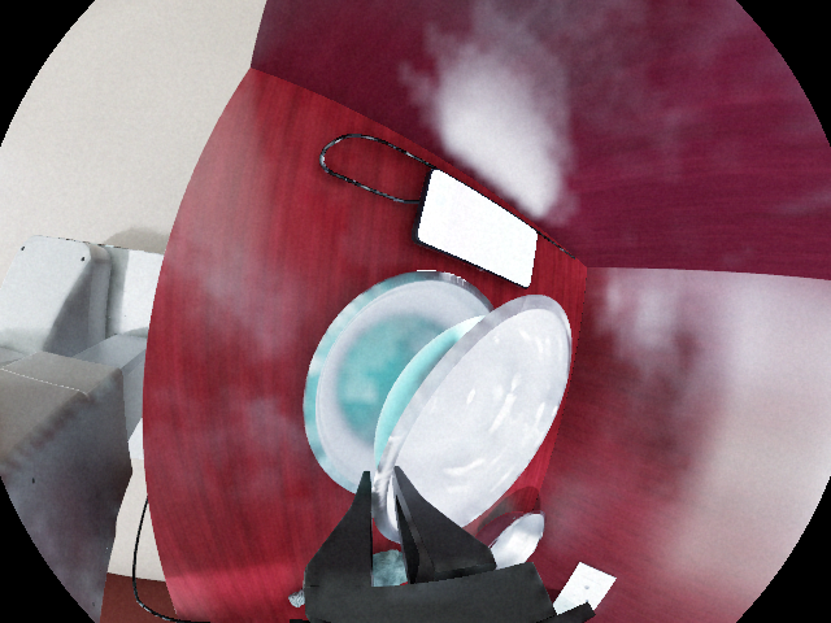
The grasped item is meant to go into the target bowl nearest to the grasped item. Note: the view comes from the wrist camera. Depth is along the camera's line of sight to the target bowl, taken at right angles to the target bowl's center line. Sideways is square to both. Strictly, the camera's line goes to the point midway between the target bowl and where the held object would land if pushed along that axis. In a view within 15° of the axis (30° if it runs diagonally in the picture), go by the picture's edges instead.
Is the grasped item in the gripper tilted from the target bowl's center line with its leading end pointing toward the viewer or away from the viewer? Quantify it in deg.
Toward, 11°

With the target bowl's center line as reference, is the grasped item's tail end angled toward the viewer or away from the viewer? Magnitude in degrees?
Away, 11°

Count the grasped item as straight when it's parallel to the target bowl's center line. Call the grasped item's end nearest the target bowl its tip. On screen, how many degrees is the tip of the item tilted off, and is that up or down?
6°, up
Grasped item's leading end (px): (447, 403)
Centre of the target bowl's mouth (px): (428, 397)
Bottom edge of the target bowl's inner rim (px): (375, 492)
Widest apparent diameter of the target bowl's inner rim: 223 px
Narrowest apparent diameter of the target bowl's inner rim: 177 px
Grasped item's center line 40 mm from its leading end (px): (490, 432)
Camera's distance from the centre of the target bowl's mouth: 23.4 cm
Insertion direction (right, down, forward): [-0.54, -0.09, 0.83]
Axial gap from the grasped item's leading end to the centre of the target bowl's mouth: 21.2 mm
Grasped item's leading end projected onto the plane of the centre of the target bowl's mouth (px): (429, 394)
